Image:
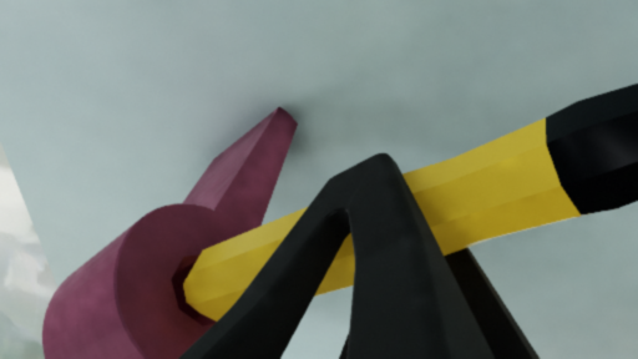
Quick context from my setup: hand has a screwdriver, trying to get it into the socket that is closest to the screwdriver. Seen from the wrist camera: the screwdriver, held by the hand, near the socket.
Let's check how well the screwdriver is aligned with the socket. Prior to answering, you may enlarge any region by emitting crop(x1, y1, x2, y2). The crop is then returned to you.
crop(100, 189, 270, 359)
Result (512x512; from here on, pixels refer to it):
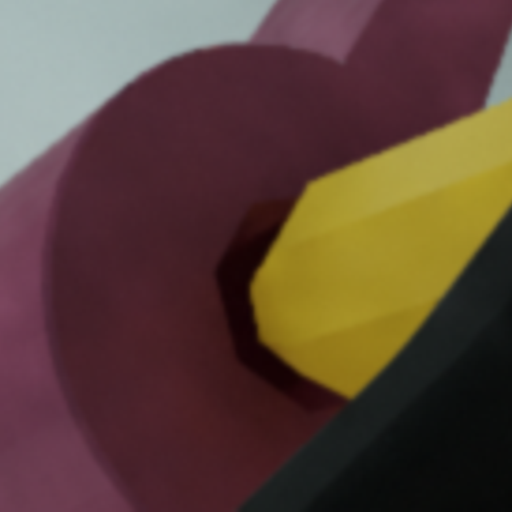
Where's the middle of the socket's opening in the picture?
(316, 299)
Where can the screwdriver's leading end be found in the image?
(307, 303)
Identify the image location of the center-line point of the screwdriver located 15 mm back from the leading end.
(416, 266)
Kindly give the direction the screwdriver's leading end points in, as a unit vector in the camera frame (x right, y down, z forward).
[-0.73, 0.33, 0.61]
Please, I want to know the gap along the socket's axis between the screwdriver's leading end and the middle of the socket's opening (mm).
1
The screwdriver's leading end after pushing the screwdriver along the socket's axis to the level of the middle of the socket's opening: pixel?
(301, 307)
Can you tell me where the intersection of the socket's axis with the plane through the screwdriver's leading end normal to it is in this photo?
(323, 295)
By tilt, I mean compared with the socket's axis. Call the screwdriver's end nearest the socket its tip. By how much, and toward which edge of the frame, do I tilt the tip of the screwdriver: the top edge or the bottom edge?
7° toward the bottom edge
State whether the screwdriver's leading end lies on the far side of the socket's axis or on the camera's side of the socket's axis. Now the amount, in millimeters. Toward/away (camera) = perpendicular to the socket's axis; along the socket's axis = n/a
2 mm to the camera's side
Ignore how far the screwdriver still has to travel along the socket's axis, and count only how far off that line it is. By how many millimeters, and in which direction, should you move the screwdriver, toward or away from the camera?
2 mm away from the camera
